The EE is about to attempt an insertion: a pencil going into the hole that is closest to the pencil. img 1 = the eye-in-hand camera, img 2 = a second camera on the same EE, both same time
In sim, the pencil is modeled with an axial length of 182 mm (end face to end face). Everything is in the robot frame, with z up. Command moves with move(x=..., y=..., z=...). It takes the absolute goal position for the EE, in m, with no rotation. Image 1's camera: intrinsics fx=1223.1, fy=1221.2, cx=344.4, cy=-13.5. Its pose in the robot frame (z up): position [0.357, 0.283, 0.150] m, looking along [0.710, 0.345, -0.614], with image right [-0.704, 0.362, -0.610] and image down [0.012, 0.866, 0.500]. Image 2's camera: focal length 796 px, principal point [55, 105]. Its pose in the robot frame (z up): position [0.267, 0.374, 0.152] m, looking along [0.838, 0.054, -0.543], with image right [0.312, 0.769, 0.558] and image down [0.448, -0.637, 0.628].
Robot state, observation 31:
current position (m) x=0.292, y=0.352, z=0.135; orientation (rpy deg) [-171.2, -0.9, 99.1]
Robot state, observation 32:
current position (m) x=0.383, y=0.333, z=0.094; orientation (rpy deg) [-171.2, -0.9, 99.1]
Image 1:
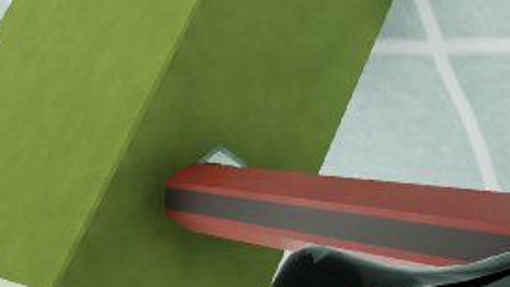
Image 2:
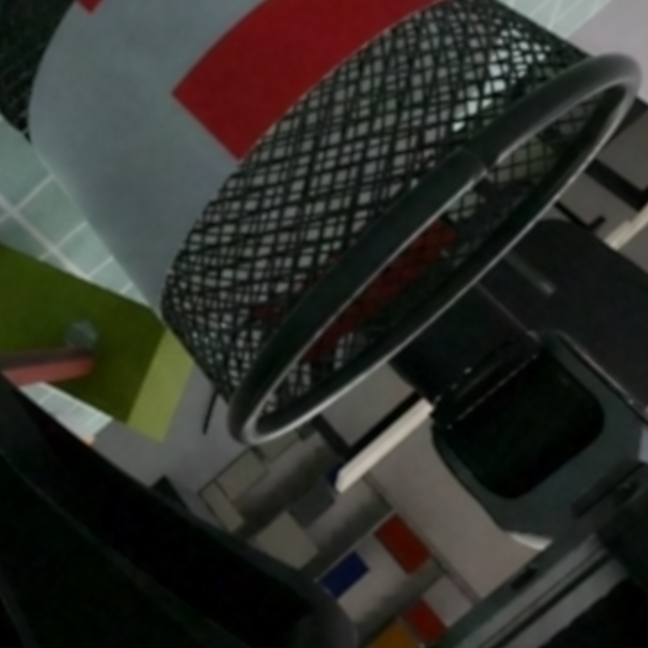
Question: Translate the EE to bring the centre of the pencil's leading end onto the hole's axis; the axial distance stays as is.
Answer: move(x=0.383, y=0.336, z=0.088)
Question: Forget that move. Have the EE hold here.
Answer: move(x=0.383, y=0.333, z=0.094)
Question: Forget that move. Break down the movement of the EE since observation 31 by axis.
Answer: x=0.091, y=-0.019, z=-0.041
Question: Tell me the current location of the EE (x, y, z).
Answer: x=0.383, y=0.333, z=0.094
